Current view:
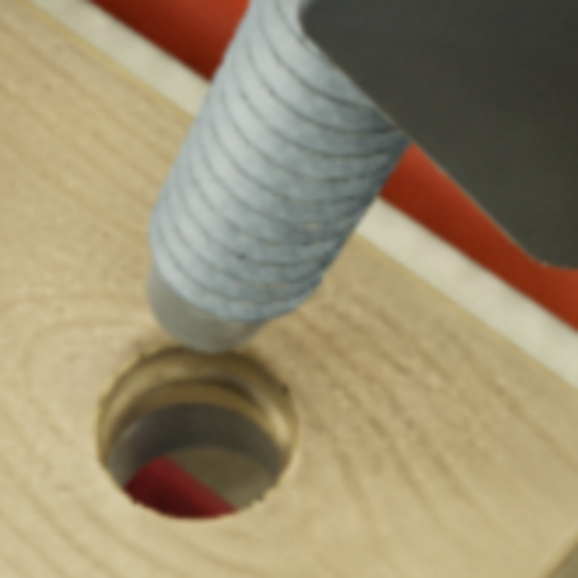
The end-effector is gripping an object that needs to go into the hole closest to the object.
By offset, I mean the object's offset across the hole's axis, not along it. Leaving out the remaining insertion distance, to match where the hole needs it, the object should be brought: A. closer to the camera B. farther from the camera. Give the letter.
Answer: A

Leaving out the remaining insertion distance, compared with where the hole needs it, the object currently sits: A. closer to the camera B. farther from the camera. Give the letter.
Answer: B

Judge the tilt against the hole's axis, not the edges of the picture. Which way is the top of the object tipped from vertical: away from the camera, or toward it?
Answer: toward

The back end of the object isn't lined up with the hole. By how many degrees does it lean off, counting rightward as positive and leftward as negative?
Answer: +14°

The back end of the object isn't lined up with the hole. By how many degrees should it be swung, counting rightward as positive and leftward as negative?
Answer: -14°

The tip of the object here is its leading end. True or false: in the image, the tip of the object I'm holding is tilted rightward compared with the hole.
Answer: False
